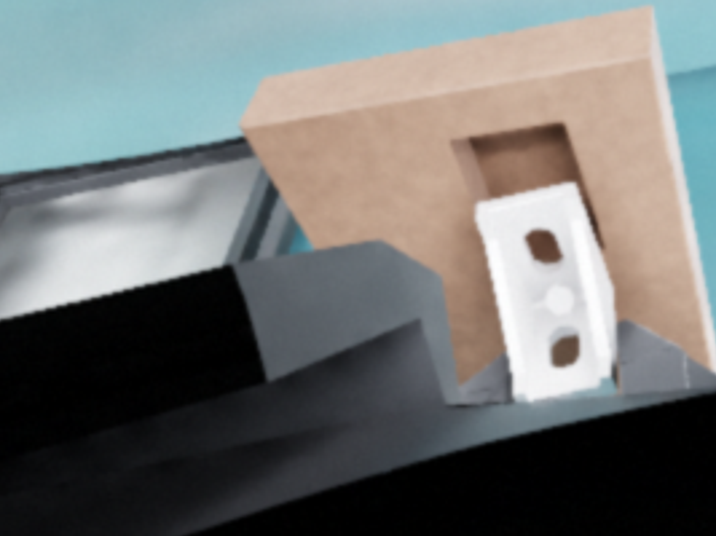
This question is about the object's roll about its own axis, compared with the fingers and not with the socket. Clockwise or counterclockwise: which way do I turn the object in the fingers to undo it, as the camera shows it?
counterclockwise
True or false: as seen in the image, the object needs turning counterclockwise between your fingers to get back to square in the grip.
True
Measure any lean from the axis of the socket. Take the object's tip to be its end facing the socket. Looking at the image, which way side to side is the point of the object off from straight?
Left
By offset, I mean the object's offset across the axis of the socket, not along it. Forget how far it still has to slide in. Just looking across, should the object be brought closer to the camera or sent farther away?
closer
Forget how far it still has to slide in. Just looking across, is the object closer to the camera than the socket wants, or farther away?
farther away
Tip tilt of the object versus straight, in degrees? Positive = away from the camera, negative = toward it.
+4°
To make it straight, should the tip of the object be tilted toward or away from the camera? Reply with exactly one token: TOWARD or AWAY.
TOWARD
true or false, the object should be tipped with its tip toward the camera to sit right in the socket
true
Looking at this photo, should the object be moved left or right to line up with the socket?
It should be moved left.
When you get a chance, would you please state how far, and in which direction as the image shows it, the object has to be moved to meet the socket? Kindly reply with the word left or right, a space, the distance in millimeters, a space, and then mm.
left 4.7 mm
